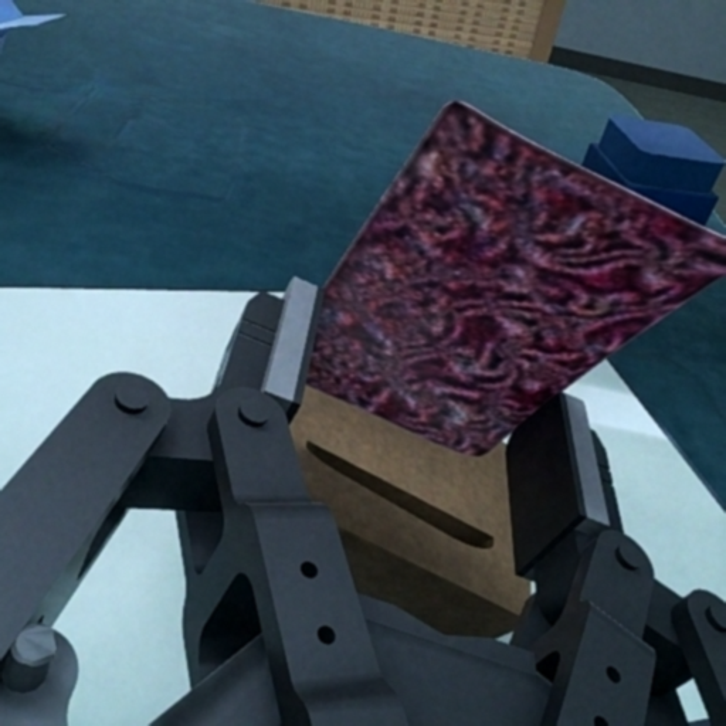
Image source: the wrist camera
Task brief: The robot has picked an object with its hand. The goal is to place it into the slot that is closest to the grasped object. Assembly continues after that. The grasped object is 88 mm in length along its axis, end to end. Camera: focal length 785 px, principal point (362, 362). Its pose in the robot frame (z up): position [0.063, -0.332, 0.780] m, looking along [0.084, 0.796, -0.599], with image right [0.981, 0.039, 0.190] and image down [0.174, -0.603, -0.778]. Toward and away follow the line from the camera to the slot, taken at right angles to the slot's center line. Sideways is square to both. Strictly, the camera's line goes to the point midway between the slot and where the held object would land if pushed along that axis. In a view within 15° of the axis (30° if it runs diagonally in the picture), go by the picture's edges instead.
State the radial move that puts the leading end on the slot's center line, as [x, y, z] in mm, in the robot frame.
[18.3, -5.9, -9.3]
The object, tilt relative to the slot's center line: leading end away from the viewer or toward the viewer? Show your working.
Leading end at (380, 416)
50 mm back along its center line: (487, 309)
If it were straight, that would be at (522, 297)
The difference has a component of 29.5 px toward the viewer
At about 2.68 px/mm, that's 29.5 / 2.68 = 11.0 mm
Its rear end leans asin(11.0 / 50) = 13° that way, so its leading end points away from the viewer
=> away
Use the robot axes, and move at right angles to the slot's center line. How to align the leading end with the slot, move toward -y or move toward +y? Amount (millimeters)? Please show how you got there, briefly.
Move toward the bottom of the picture ≈ 20.3 mm, along [0.72, -0.55, -0.43]
Move away from the viewer ≈ 6.5 mm, along [0.58, 0.81, -0.08]
y: 20.3 × -0.55 + 6.5 × 0.81 = -5.9 mm
=> 5.9 mm -y
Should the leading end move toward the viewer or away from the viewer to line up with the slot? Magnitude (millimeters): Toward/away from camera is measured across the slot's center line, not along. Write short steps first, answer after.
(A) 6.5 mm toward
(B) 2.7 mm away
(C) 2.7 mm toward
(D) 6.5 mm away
Leading end at (380, 416), slot at (403, 501)
Gap along the axis ≈ 17.4 mm
Pushed straight in, it lands at (341, 448)
Its miss has a component of 18.2 px toward the viewer
Scale that way ≈ 2.79 px/mm
Offset = 18.2 / 2.79 = 6.5 mm
=> D
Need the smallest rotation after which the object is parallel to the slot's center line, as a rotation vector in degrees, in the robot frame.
[-8, 9, 5]
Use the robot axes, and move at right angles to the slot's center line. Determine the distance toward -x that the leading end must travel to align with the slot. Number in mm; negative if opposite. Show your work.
Move toward the bottom of the picture ≈ 20.3 mm, along [0.72, -0.55, -0.43]
Move away from the viewer ≈ 6.5 mm, along [0.58, 0.81, -0.08]
x: 20.3 × 0.72 + 6.5 × 0.58 = 18.4 mm
=> -18.4
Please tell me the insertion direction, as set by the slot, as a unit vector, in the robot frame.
[-0.40, 0.19, -0.90]
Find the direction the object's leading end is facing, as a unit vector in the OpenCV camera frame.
[-0.39, 0.46, 0.80]
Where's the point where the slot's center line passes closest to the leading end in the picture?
(445, 472)
